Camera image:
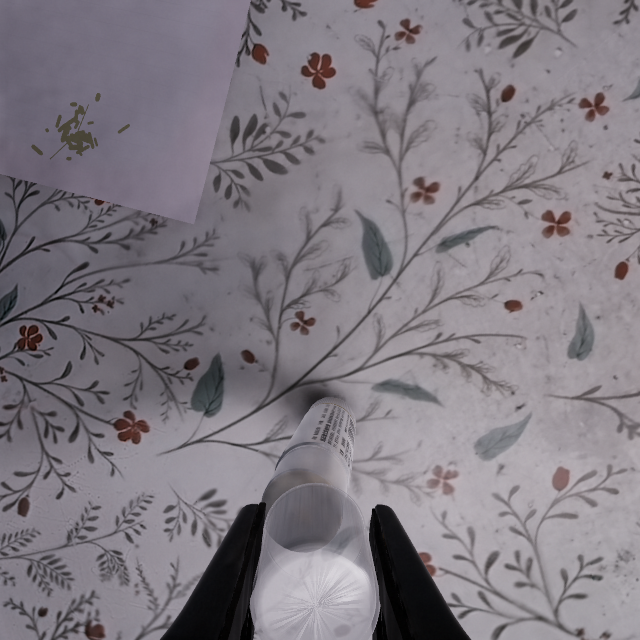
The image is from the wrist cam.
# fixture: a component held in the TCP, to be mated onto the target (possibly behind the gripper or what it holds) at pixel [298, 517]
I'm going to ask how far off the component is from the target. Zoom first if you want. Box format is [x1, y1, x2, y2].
[230, 380, 460, 610]
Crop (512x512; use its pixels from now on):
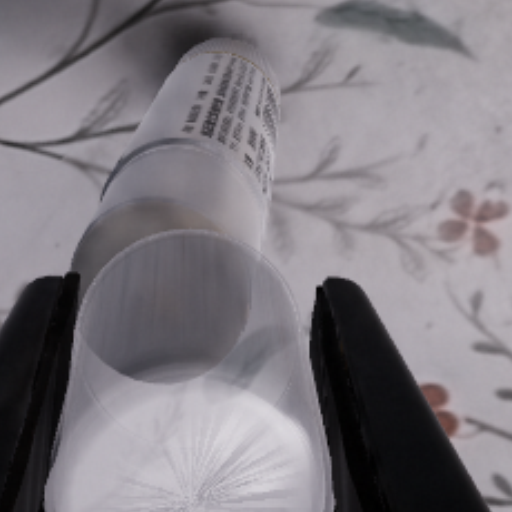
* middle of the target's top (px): (153, 305)
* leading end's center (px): (189, 341)
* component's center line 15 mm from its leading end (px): (189, 427)
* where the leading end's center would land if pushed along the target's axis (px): (196, 310)

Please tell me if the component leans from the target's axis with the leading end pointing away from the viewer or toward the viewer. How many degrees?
2.5° away

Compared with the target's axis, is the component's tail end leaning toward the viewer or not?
yes

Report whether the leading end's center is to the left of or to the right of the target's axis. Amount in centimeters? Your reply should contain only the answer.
0.52 cm right

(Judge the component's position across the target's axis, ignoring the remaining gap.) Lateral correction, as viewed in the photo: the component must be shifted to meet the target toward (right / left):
Left

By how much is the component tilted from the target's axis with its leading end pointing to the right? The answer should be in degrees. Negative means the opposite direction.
-7.5
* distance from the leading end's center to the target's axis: 0.53 cm
